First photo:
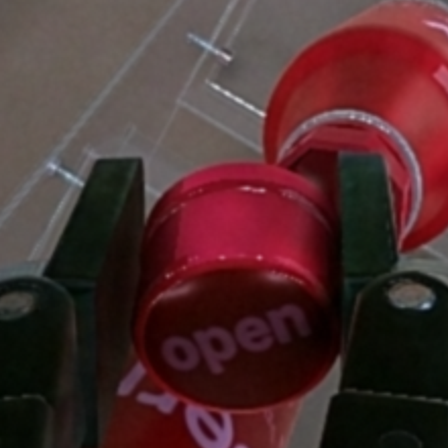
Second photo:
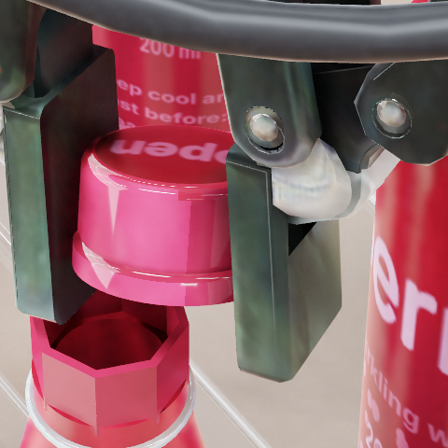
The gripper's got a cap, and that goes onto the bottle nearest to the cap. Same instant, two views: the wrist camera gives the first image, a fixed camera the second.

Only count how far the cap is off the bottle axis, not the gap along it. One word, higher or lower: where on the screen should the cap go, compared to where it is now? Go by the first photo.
higher

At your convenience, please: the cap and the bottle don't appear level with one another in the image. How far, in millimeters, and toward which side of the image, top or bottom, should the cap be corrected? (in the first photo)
Toward the top, 1 mm

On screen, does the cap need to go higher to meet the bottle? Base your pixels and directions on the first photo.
Yes

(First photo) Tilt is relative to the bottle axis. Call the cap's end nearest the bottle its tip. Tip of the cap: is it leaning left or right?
Left.

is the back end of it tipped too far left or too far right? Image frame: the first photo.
right

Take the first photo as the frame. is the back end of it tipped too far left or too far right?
right

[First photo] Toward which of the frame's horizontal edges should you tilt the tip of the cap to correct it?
Toward the bottom edge

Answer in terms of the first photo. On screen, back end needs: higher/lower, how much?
Higher, 27°

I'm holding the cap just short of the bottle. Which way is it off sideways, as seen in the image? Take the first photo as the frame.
Left.

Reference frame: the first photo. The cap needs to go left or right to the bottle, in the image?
Right

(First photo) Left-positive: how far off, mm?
10 mm
